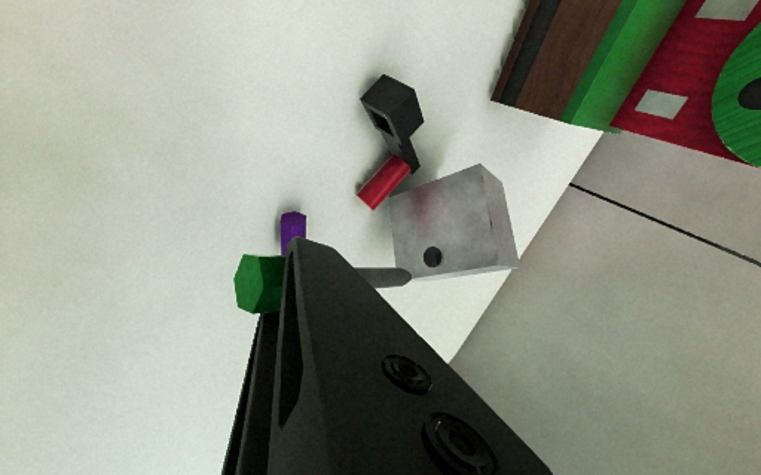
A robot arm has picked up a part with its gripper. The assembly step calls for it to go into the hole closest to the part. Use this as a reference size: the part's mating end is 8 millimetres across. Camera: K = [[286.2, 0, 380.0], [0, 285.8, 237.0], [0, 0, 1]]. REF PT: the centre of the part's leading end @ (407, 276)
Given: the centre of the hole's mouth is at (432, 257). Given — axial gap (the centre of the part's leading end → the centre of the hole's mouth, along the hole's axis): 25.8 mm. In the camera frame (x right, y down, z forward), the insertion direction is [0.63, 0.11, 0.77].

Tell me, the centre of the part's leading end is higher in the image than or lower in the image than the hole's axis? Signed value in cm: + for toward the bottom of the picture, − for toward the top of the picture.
1.02

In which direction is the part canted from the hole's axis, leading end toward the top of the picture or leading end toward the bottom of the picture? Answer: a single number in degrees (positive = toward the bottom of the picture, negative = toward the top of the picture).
-2

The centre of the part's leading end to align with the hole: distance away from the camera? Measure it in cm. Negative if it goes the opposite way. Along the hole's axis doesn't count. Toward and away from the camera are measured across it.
0.27
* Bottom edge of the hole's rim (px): (431, 267)
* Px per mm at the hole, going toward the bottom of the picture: 1.9
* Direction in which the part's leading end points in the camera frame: [0.64, 0.08, 0.77]
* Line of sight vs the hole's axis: 29°
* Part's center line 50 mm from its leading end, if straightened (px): (316, 275)
